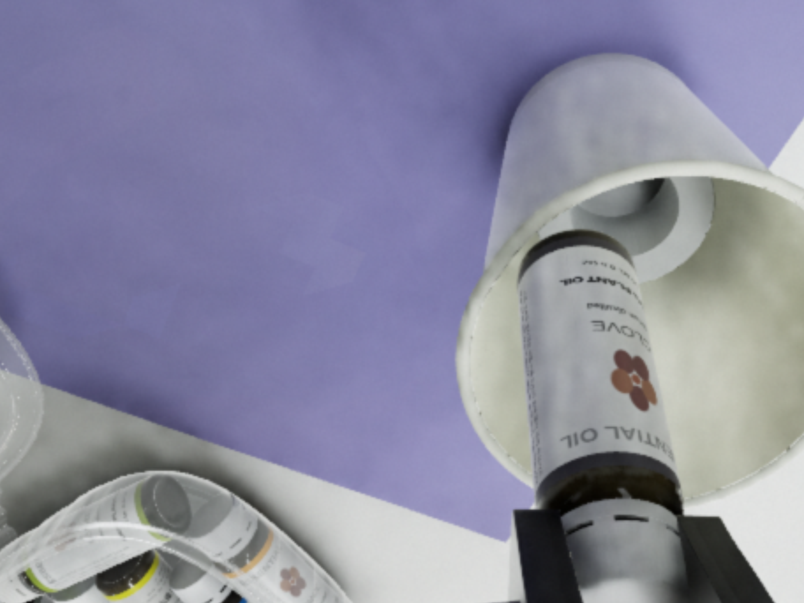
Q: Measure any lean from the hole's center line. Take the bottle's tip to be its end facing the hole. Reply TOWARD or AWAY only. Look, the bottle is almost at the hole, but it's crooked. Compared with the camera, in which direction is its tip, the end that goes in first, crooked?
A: TOWARD

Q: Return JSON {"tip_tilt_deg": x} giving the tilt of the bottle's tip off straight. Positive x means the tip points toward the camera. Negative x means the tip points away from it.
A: {"tip_tilt_deg": 11}

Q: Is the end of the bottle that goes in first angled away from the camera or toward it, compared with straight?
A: toward

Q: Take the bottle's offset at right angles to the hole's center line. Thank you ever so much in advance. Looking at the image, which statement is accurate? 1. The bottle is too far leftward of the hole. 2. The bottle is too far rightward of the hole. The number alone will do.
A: 1

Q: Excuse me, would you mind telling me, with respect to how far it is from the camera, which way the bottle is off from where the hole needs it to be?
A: Too near the camera

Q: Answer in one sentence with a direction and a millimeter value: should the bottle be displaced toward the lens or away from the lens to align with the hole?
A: It should be displaced 19.7 mm away from the lens.
